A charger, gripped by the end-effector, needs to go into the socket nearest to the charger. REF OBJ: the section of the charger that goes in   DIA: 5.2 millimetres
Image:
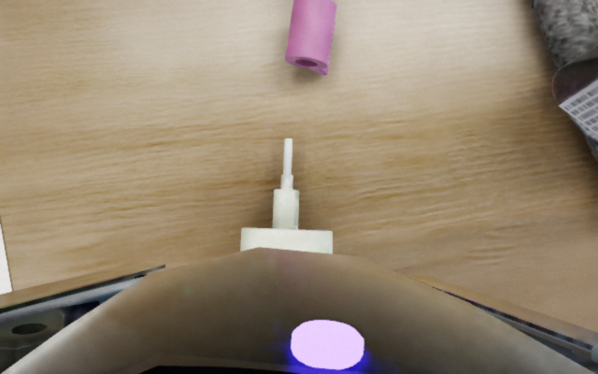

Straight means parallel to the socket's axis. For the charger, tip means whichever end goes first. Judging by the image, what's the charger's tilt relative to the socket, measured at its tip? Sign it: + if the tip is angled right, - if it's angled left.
-6°
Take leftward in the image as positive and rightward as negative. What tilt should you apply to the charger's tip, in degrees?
-6°
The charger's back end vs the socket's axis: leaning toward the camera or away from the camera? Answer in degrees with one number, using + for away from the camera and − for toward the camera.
-15
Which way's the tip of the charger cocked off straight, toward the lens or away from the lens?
Away
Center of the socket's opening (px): (306, 63)
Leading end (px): (288, 139)
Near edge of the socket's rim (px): (306, 60)
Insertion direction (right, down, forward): [0.15, -0.99, -0.05]
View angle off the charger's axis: 72°
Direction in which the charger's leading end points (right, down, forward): [0.03, -0.98, 0.20]
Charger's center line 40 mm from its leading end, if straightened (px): (275, 226)
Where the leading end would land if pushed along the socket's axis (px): (300, 63)
